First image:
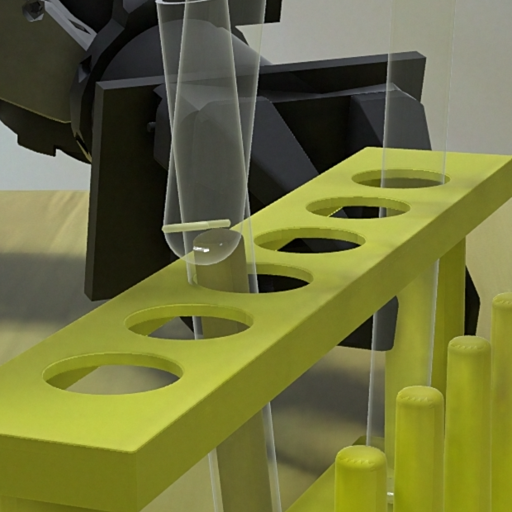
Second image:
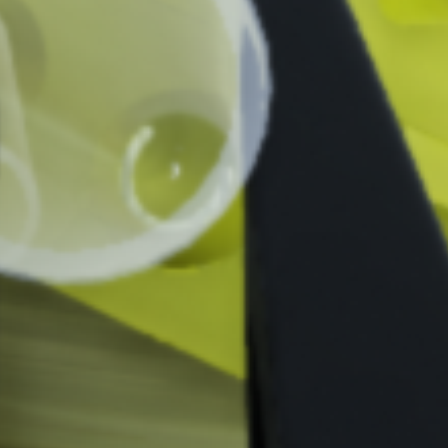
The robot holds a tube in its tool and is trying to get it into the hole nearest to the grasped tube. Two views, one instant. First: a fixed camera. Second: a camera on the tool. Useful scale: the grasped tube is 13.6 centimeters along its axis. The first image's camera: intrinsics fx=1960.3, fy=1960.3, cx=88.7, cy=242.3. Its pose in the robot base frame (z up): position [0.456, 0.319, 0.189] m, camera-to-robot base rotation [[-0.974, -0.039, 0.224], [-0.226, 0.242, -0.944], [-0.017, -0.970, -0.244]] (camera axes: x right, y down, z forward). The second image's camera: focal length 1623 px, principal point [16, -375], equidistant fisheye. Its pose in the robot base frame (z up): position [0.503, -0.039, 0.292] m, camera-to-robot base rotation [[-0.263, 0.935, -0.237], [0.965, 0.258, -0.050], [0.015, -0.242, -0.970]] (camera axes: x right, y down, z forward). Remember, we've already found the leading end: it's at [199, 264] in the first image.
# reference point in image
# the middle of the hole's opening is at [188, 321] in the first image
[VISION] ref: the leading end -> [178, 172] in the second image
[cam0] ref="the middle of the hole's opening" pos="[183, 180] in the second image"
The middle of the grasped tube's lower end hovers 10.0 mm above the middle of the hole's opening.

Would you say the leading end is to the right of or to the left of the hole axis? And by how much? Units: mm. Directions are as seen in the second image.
left, 1.7 mm
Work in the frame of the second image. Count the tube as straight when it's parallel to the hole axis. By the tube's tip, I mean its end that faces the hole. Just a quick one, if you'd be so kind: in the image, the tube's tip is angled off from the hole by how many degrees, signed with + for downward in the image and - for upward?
+7°
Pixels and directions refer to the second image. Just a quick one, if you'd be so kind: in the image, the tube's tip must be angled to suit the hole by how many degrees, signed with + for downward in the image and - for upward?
-7°
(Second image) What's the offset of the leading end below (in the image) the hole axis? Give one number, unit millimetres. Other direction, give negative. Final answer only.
-2.0
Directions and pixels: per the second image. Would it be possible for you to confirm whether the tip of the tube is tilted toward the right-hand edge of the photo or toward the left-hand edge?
It is tilted toward the right-hand edge.
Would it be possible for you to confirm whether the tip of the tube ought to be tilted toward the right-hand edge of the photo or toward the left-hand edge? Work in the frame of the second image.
It ought to be tilted toward the left-hand edge.
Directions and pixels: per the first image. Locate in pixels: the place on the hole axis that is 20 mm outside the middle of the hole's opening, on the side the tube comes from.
[188, 212]
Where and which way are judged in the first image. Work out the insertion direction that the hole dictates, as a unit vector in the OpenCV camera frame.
[0.02, 0.97, 0.24]
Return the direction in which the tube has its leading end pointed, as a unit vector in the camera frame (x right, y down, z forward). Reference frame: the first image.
[-0.09, 0.99, 0.10]
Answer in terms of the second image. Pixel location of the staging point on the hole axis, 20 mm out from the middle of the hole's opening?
[203, 197]
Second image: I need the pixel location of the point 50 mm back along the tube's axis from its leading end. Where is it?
[162, 159]
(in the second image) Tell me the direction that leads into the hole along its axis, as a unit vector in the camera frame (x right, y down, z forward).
[-0.01, 0.24, 0.97]
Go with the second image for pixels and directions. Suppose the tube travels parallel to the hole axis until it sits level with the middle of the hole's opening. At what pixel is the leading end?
[169, 165]
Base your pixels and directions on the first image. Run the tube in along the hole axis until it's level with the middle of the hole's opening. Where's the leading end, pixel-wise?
[199, 318]
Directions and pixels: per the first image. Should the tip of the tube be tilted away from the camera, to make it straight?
Yes
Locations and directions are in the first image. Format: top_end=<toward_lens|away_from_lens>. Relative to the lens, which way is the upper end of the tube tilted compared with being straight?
top_end=away_from_lens
